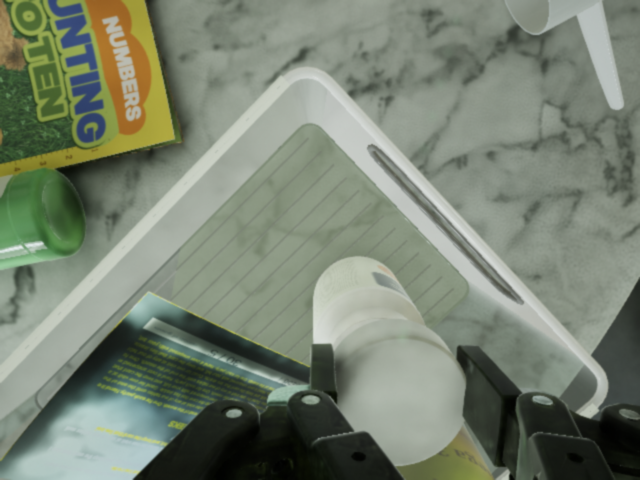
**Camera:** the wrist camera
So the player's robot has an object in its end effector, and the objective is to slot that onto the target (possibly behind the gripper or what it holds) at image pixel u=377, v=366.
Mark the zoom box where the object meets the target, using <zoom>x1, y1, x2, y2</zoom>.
<zoom>280, 270, 490, 480</zoom>
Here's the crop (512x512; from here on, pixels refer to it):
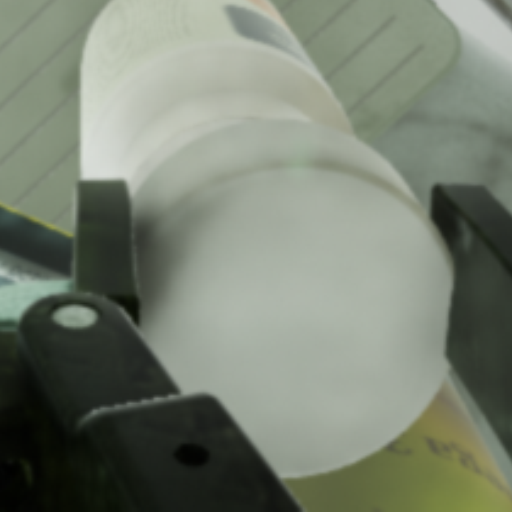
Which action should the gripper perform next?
Shift the object 2.8 mm left and 3.6 mm farther from the camera. Then guide it straight on.
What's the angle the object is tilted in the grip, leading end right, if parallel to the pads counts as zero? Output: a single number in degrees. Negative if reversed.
0
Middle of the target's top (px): (238, 234)
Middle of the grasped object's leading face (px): (269, 269)
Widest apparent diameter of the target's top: 249 px
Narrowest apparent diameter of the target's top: 228 px
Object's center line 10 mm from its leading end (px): (281, 304)
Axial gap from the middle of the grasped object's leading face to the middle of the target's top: 20.7 mm
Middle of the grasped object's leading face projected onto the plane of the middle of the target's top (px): (248, 210)
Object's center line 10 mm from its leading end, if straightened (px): (281, 303)
